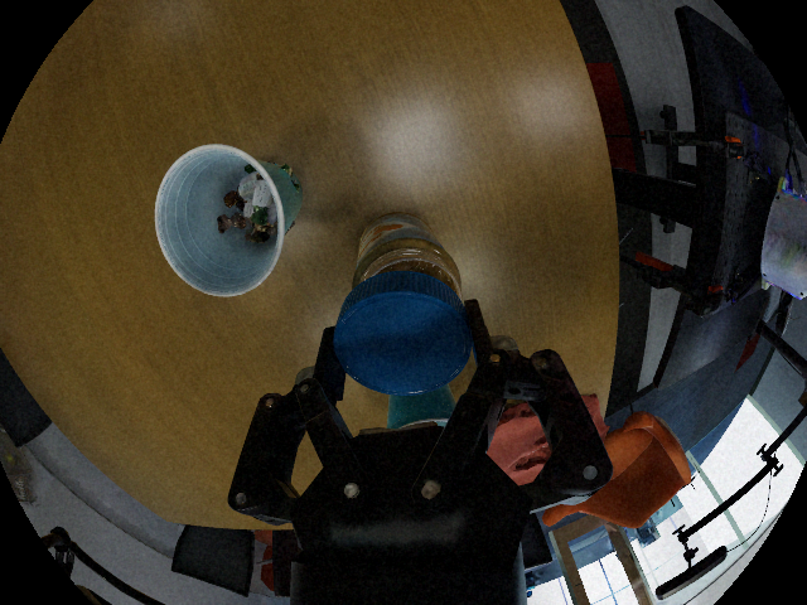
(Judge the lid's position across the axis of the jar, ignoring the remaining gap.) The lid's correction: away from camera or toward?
Toward the camera.
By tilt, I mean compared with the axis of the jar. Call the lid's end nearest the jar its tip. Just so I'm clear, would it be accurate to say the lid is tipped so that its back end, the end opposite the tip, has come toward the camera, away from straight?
No
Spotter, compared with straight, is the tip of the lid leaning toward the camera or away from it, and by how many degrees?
Toward the camera, 4°
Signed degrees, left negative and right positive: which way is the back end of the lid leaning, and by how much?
-7°
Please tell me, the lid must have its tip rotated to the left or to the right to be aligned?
To the left.
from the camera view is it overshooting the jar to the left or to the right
to the left
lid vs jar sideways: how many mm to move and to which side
7 mm, right
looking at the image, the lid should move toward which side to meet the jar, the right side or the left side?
the right side
